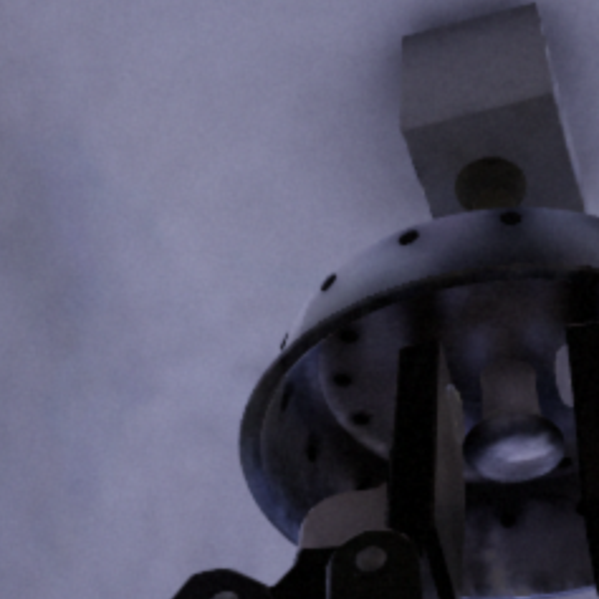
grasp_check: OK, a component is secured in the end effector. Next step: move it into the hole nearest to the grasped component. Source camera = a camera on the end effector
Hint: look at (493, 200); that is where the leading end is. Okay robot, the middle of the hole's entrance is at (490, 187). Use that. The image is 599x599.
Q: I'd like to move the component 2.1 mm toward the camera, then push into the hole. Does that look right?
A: Not yet. Tilt the component's rear end 4° toward the camera, pivoting on its leading end. Then make that move, and push it straight in.
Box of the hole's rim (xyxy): [454, 157, 527, 216]
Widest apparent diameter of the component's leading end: 41 px
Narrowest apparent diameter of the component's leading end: 32 px
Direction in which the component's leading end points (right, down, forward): [-0.01, -0.66, 0.75]
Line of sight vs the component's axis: 40°
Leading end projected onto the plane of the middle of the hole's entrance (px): (492, 196)
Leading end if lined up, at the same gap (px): (491, 191)
